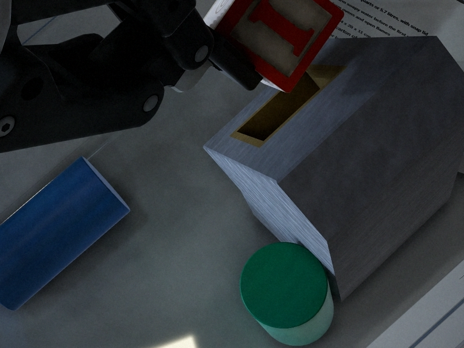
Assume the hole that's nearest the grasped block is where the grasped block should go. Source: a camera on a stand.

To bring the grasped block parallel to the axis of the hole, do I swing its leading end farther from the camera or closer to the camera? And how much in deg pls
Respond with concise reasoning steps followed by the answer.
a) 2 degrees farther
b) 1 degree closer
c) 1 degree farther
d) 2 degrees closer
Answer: If it were straight, the grasped block would be seen about 78° from end-on
It's seen about 76° from end-on
Its back end leans 78 - 76 = 2° closer to the camera, so its leading end points farther from the camera
Answer: d

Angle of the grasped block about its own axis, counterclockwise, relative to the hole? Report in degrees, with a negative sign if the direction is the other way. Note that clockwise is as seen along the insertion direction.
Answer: -4

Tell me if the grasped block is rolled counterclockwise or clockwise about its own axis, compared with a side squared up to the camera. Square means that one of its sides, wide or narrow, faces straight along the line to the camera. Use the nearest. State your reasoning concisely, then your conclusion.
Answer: Across its leading end, its midline runs from (276, 89) to (330, 12)
Square to the camera, that would run from (275, 88) to (332, 12)
So it's rolled about 7° counterclockwise
Answer: counterclockwise

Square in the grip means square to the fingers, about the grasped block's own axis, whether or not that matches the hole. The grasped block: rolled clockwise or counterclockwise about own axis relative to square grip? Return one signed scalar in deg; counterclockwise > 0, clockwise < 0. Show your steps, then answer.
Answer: Across its leading end, its midline runs from (276, 89) to (330, 12)
Square in the fingers, that would run from (276, 89) to (331, 12)
So it's rolled about 1° counterclockwise
Answer: 1

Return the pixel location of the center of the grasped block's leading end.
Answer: (303, 51)

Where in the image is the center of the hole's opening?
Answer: (285, 103)

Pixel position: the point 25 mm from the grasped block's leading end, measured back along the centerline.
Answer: (240, 3)

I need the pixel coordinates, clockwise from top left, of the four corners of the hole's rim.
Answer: (236, 131), (304, 69), (338, 71), (263, 141)

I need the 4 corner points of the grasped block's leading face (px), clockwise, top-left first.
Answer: (317, 11), (346, 13), (288, 94), (265, 85)

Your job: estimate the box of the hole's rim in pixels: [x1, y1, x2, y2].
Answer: [236, 69, 338, 141]

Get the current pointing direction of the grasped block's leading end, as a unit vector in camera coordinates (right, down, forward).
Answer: [0.79, 0.55, 0.26]

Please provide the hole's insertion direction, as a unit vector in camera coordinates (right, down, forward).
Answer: [0.64, 0.73, 0.26]

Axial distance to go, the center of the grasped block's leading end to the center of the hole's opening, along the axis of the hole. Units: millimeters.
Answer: 9.3 mm

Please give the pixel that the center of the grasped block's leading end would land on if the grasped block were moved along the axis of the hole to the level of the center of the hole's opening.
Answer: (321, 73)

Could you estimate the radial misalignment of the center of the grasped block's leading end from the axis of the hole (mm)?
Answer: 14.8 mm
